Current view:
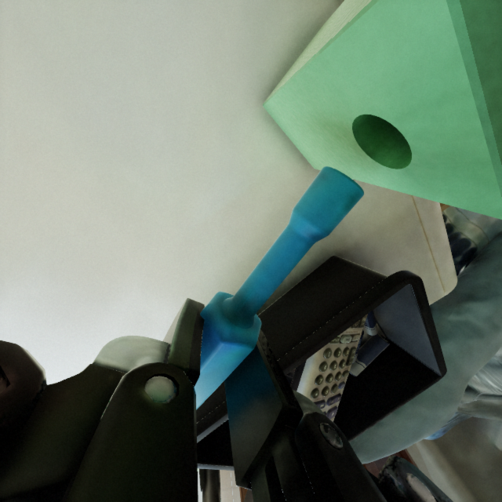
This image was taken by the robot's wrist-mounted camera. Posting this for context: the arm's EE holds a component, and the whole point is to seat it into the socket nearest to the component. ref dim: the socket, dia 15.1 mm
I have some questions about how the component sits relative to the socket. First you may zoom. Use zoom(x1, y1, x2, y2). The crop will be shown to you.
zoom(170, 40, 470, 340)
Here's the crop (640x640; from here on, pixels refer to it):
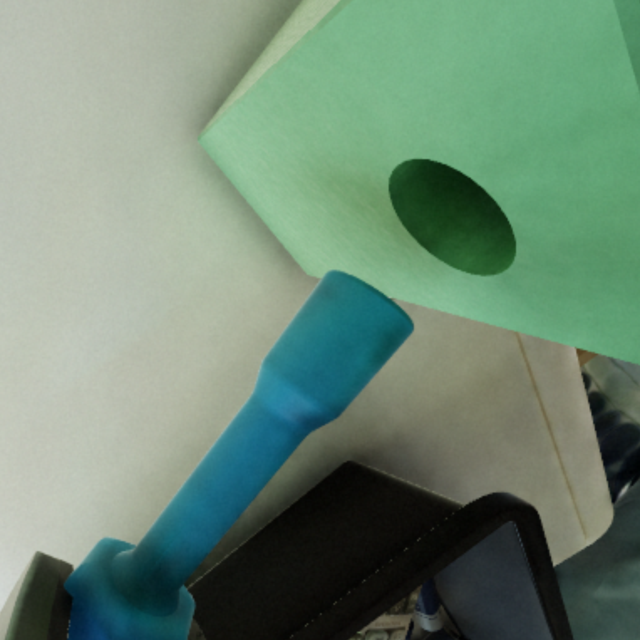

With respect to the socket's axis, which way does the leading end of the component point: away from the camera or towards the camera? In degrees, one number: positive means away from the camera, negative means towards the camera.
-4.0

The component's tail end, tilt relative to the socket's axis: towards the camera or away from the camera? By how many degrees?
4.0 degrees away

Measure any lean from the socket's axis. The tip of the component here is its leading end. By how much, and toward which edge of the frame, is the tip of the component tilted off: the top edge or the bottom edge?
7.8° toward the top edge

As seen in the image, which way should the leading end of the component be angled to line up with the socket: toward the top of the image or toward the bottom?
bottom

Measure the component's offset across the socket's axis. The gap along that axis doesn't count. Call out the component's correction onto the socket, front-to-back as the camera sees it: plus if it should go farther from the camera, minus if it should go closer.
-4 mm

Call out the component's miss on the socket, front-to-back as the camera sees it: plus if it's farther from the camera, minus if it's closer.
+4 mm
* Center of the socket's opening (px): (446, 221)
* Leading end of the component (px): (371, 298)
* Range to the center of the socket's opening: 5.5 cm
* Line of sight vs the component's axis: 79.4 degrees
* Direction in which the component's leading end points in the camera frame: [0.55, -0.76, -0.33]
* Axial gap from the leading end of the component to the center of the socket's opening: 9 mm
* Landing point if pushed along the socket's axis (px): (432, 238)
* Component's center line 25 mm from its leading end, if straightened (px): (221, 445)
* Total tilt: 8.8 degrees
